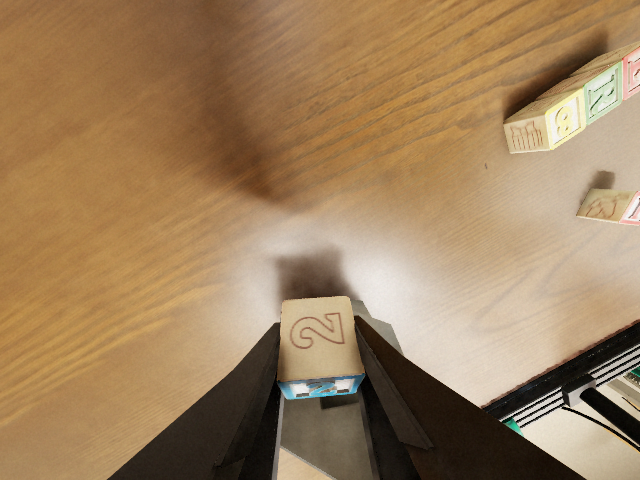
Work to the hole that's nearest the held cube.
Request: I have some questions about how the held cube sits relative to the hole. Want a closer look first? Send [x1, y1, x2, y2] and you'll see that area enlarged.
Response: [190, 270, 400, 480]
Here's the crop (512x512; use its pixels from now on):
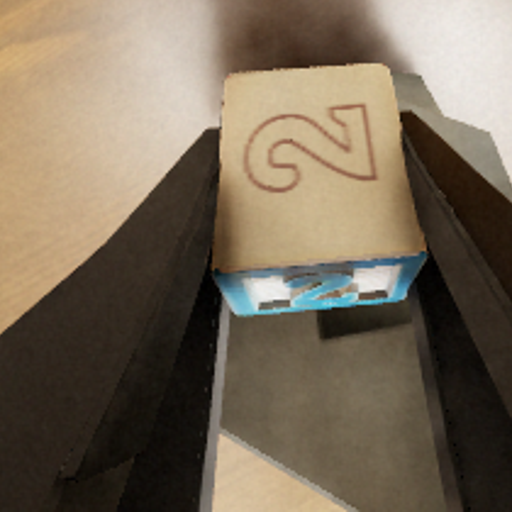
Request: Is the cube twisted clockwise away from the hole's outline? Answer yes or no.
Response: Yes
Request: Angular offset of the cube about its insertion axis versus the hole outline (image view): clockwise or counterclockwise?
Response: clockwise
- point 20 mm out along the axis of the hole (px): [379, 222]
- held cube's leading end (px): [314, 214]
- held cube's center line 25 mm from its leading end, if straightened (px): [315, 162]
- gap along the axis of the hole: 34.1 mm
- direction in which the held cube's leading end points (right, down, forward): [0.00, 0.74, 0.68]
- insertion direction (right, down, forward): [-0.01, 0.74, 0.67]
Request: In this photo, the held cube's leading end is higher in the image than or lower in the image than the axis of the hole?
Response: lower
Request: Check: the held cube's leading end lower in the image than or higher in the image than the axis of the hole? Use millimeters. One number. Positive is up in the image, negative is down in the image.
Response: -2.9
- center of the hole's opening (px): [371, 248]
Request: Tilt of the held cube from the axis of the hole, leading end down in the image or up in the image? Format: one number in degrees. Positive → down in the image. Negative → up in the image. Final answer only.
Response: 0
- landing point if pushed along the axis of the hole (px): [313, 262]
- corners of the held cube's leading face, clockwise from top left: [242, 144], [376, 134], [403, 301], [236, 317]
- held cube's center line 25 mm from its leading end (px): [313, 163]
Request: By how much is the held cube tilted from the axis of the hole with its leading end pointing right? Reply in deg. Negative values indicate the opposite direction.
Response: +1
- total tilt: 1°
